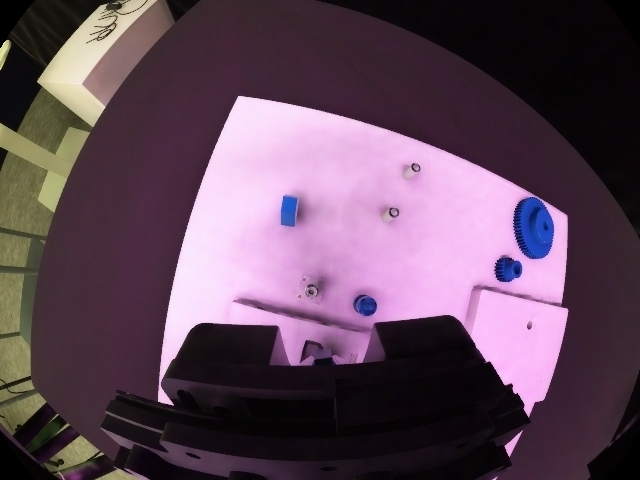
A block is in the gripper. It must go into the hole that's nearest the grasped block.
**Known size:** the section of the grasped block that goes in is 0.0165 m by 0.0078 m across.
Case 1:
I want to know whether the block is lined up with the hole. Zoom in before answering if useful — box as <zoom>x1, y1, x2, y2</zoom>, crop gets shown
<zoom>290, 310, 390, 410</zoom>
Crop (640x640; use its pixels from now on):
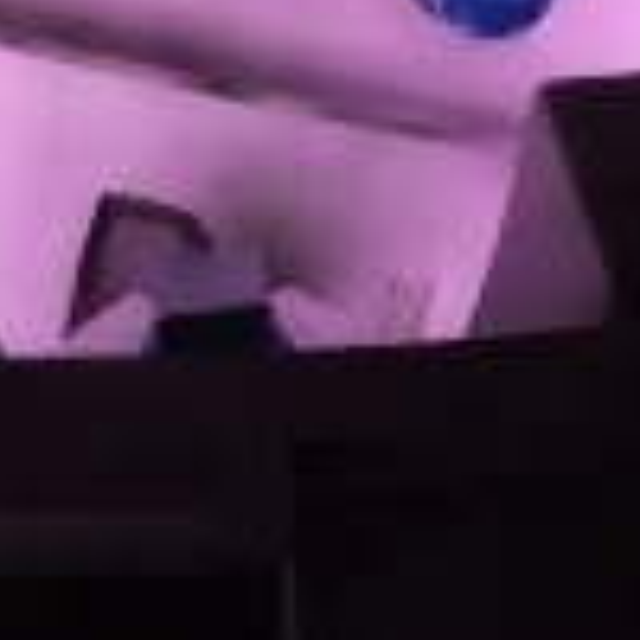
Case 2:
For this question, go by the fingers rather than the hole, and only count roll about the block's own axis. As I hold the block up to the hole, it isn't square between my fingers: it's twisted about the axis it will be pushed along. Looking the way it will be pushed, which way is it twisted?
Counterclockwise
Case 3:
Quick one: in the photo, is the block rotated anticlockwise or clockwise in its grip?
It's rotated anticlockwise in its grip.
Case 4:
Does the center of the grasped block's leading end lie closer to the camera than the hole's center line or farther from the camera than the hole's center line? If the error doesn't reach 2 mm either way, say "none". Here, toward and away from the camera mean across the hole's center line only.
Farther
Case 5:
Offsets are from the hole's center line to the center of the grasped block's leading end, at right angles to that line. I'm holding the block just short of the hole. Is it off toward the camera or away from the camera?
It's off away from the camera.
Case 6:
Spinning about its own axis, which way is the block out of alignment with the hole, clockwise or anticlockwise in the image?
It's out anticlockwise.
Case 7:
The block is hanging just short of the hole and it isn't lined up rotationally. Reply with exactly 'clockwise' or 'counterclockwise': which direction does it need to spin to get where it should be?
clockwise
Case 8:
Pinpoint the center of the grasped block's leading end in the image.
x=213, y=320
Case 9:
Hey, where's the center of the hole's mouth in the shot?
x=140, y=301
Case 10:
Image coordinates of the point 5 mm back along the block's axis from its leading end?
x=214, y=335
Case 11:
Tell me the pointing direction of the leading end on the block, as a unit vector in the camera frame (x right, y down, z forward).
[-0.01, 0.12, 0.99]
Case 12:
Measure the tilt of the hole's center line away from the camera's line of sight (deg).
19.5°
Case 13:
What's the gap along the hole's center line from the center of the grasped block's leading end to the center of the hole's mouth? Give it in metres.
0.0015 m
